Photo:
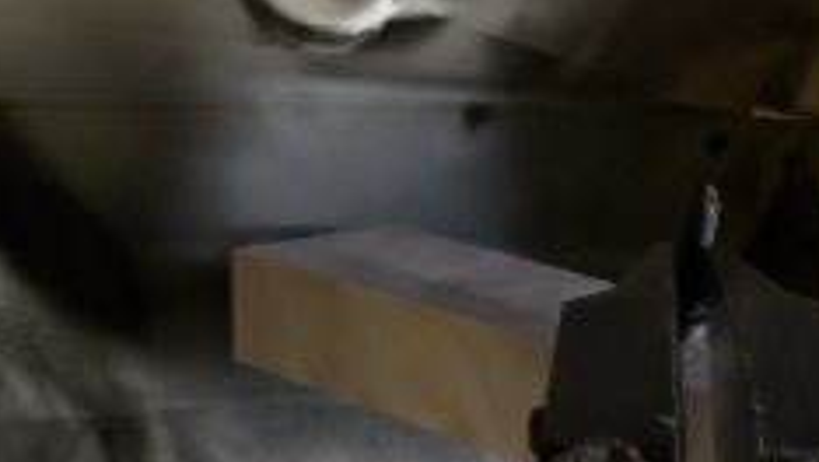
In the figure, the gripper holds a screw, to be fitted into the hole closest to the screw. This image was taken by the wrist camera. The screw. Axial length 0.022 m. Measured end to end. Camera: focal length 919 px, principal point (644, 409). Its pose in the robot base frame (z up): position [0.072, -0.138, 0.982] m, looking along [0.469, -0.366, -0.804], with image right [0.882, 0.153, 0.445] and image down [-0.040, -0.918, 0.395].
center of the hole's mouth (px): (662, 349)
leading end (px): (679, 331)
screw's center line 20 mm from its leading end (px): (704, 197)
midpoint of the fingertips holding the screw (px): (686, 257)
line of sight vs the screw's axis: 65 deg
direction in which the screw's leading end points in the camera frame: [-0.14, 0.85, 0.50]
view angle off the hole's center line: 72 deg
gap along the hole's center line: 5.1 mm
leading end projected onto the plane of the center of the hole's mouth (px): (674, 364)

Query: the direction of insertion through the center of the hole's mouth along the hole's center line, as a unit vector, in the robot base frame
[0.00, -1.00, 0.00]

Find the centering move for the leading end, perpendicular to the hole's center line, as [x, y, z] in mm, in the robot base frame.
[1.5, 0.0, -6.4]

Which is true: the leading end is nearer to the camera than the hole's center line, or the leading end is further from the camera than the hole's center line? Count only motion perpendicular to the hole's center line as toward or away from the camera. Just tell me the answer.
nearer

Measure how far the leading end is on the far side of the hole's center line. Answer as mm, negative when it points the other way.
-6.3

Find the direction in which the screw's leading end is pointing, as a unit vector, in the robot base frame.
[0.07, -0.99, -0.13]

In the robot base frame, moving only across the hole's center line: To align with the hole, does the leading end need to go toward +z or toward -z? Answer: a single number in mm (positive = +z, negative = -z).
-6.4

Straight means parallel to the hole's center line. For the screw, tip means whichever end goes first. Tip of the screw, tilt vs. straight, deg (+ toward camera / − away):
-9°
